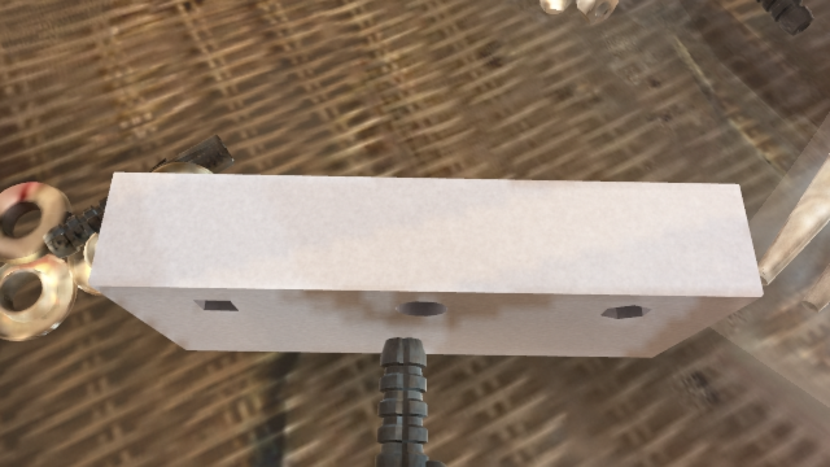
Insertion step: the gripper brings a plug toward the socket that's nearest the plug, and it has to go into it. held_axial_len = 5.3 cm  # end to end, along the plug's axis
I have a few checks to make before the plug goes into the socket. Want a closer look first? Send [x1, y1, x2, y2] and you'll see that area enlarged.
[260, 187, 540, 467]
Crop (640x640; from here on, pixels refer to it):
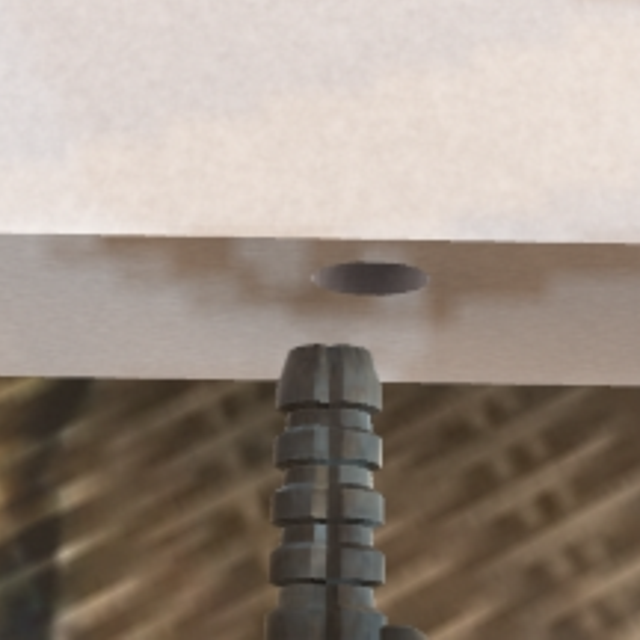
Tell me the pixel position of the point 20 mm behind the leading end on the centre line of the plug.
[326, 596]
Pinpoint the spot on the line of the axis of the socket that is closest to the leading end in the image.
[370, 343]
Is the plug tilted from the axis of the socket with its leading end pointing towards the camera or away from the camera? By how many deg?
Away, 0.7 degrees
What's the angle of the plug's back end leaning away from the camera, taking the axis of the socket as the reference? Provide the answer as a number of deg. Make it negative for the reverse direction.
-0.7
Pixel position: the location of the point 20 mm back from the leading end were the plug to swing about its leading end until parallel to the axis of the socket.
[324, 596]
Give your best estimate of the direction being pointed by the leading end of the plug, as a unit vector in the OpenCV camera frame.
[0.01, -0.91, 0.41]
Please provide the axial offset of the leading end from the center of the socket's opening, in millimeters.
6 mm
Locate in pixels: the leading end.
[329, 350]
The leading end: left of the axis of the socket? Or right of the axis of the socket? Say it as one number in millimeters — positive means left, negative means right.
3
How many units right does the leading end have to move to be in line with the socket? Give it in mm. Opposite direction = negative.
3
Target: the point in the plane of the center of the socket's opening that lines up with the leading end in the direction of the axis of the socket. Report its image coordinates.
[331, 287]
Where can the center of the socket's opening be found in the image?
[371, 279]
